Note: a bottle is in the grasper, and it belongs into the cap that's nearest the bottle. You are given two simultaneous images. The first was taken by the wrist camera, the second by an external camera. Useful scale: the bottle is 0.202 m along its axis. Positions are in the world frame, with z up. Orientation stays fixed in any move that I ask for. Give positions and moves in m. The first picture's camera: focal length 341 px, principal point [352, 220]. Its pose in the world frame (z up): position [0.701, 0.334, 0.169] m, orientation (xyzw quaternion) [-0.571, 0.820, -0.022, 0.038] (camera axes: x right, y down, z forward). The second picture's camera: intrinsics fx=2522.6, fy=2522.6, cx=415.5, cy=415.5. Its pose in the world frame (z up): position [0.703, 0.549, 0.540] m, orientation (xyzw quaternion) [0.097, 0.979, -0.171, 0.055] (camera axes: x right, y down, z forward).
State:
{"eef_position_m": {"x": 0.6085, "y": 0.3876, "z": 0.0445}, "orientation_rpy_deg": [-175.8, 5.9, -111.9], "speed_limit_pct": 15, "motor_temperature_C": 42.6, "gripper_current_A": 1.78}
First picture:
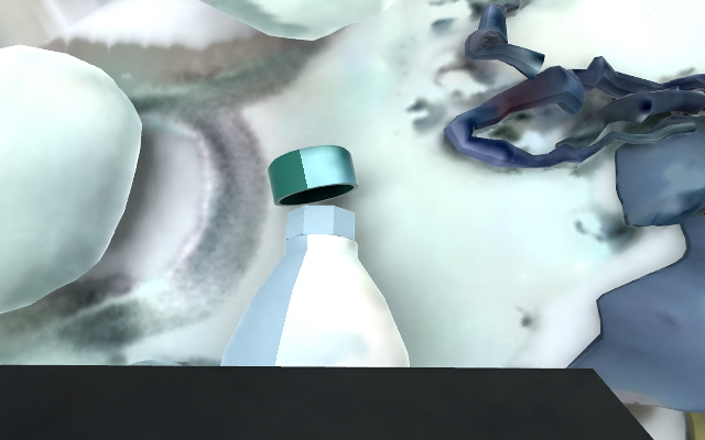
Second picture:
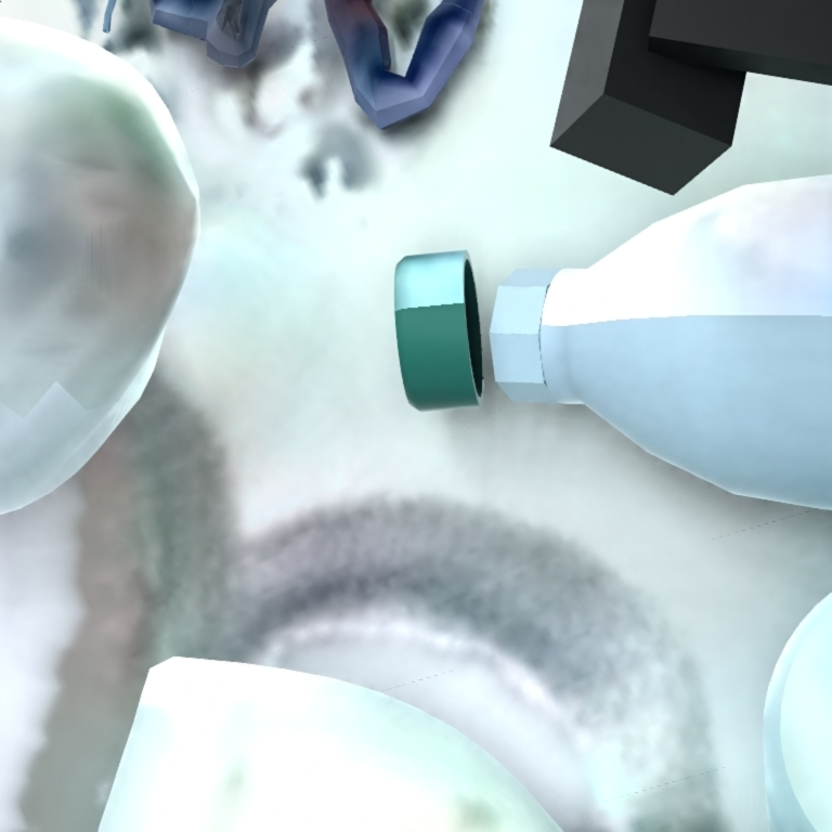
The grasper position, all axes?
{"x": 0.6085, "y": 0.3876, "z": 0.0445}
